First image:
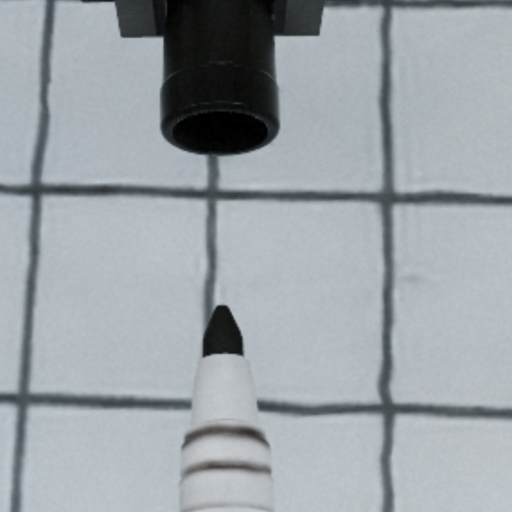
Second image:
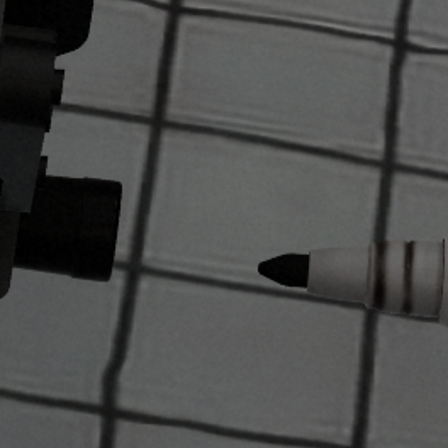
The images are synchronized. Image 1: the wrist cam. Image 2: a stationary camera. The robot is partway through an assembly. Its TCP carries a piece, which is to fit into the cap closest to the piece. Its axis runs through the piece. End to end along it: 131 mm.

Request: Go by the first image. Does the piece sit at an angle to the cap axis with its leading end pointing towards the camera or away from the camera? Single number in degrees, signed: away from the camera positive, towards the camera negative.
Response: 4.2

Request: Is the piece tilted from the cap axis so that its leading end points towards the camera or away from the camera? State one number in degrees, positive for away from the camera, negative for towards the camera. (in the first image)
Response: 4.2

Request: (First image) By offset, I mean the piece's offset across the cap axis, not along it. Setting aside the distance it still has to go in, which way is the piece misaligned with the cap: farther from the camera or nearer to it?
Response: Farther
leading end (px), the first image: (221, 306)
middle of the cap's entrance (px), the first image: (220, 132)
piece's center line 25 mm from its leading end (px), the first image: (226, 488)
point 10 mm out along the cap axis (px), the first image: (221, 202)
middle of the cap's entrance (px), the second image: (116, 232)
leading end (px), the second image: (258, 268)
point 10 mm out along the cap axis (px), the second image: (179, 240)
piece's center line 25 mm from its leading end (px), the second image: (414, 278)
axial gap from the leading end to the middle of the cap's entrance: 23.1 mm
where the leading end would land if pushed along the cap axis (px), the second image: (113, 250)
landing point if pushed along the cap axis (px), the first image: (219, 145)

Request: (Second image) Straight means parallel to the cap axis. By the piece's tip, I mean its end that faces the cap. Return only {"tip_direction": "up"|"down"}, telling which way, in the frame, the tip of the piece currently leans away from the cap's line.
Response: {"tip_direction": "down"}

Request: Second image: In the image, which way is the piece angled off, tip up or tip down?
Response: Tip down

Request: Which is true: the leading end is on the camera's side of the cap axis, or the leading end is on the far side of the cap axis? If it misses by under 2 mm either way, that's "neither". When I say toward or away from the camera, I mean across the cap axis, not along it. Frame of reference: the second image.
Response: far side

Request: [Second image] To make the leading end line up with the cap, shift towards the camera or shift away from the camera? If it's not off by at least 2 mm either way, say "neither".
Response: towards
